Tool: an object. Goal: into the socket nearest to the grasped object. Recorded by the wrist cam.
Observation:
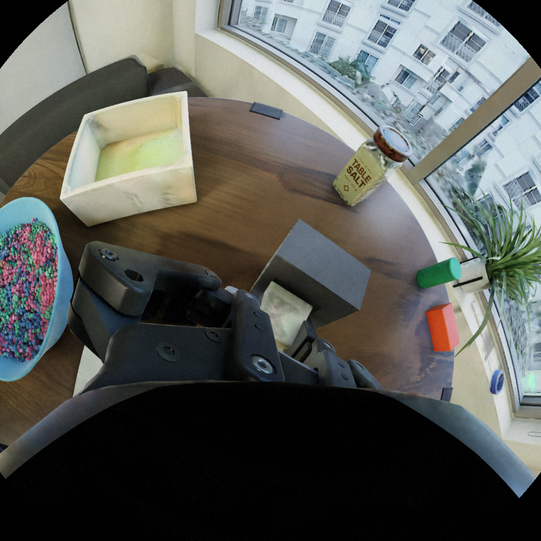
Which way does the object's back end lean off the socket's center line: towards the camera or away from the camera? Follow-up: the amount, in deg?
2.0° away

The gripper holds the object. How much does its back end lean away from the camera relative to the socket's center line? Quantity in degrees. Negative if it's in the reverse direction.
2.0

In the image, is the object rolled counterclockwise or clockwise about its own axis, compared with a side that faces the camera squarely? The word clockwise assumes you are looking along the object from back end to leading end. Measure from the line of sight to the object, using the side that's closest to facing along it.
clockwise

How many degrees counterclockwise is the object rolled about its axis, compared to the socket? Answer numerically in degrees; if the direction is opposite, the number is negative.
4.8

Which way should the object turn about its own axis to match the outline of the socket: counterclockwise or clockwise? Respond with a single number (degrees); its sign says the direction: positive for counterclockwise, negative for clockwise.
-4.8

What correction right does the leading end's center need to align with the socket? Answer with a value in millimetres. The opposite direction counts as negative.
1.6

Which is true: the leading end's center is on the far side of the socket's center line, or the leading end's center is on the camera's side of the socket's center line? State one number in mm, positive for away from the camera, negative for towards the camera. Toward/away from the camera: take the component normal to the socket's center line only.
-4.9

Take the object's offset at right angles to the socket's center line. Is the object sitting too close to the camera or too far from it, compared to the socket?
Too close

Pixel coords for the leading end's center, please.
[285, 301]

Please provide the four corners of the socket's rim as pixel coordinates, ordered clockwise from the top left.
[275, 277], [322, 308], [298, 320], [259, 296]

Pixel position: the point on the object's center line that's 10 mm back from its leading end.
[278, 313]

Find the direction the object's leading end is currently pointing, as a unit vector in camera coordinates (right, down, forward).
[0.49, -0.72, 0.49]

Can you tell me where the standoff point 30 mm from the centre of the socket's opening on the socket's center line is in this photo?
[268, 339]

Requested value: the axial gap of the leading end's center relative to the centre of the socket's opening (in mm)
3.0

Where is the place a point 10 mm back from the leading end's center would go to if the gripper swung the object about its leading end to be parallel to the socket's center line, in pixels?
[279, 313]

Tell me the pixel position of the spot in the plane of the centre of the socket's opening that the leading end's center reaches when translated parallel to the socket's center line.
[287, 297]

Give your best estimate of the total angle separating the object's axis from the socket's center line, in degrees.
2.8
